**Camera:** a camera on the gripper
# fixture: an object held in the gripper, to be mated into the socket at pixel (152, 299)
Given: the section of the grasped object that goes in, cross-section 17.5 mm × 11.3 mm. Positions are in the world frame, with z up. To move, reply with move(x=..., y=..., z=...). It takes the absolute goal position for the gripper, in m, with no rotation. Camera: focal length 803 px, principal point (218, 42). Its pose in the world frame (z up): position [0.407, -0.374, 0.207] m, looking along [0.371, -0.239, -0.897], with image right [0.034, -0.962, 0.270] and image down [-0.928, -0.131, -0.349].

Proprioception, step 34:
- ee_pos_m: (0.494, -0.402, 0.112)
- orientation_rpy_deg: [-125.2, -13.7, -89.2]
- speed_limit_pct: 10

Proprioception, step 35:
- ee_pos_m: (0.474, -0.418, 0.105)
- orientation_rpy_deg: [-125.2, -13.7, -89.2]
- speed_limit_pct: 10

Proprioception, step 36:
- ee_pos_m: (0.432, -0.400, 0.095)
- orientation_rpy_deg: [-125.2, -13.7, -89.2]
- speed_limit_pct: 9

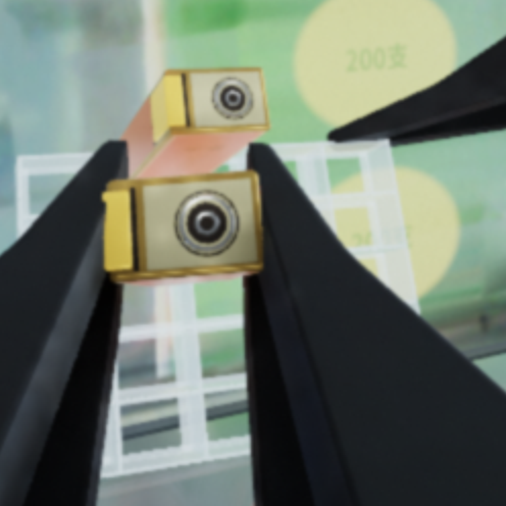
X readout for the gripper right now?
0.432 m
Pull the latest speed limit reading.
9%
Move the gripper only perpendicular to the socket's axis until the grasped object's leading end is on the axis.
move(x=0.425, y=-0.398, z=0.095)
